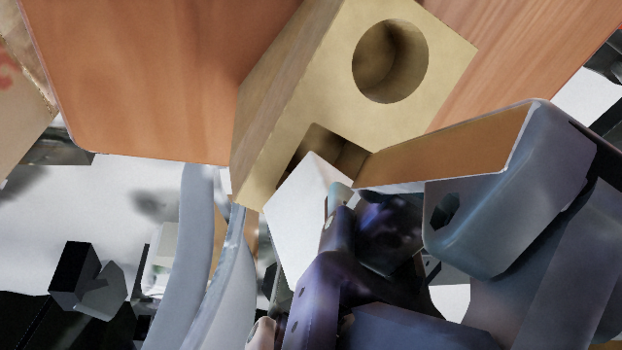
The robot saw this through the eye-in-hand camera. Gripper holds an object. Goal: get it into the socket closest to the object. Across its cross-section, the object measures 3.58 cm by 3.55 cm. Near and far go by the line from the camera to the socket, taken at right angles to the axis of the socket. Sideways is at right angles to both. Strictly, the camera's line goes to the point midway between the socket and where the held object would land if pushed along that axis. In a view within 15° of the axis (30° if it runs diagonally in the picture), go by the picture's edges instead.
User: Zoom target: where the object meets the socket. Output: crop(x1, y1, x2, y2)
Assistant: crop(200, 70, 410, 280)
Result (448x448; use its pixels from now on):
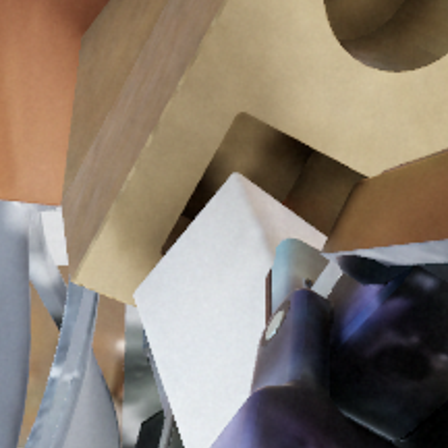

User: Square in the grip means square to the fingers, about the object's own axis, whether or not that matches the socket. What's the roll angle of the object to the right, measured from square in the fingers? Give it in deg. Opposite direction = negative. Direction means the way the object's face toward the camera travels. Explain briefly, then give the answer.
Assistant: Across its leading end, its midline runs from (193, 333) to (297, 214)
Square in the fingers, that would run from (202, 338) to (288, 209)
So it's rolled about 8° to the right
=> 8

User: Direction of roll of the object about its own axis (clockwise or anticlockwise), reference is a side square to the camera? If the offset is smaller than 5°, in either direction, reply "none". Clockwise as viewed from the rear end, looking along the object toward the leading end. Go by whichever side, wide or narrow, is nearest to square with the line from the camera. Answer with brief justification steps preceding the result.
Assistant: Across its leading end, its midline runs from (193, 333) to (297, 214)
Square to the camera, that would run from (168, 305) to (320, 245)
So it's rolled about 31° anticlockwise
=> Anticlockwise

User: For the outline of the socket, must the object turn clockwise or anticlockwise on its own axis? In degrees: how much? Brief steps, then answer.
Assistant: Across its leading end, its midline runs from (193, 333) to (297, 214)
Matched to the socket, that would run from (204, 338) to (287, 208)
So it's rolled about 9° clockwise
=> 9° anticlockwise

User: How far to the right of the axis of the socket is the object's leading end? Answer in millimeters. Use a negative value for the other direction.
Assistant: -11.2

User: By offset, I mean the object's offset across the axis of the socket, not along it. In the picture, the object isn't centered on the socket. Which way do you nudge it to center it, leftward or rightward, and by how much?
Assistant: Rightward, 11.2 mm

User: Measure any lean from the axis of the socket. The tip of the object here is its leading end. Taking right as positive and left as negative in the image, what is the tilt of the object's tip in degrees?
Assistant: 3°

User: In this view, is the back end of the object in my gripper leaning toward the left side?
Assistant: Yes

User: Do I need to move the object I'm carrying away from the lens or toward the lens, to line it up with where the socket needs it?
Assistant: I need to move it toward the lens.
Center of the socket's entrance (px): (268, 216)
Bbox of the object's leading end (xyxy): [129, 168, 356, 370]
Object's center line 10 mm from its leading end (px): (253, 298)
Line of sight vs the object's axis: 30°
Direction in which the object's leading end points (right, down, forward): [-0.18, -0.42, 0.89]
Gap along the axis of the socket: 9.3 mm
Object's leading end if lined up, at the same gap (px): (279, 233)
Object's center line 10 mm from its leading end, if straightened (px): (256, 296)
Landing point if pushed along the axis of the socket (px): (234, 257)
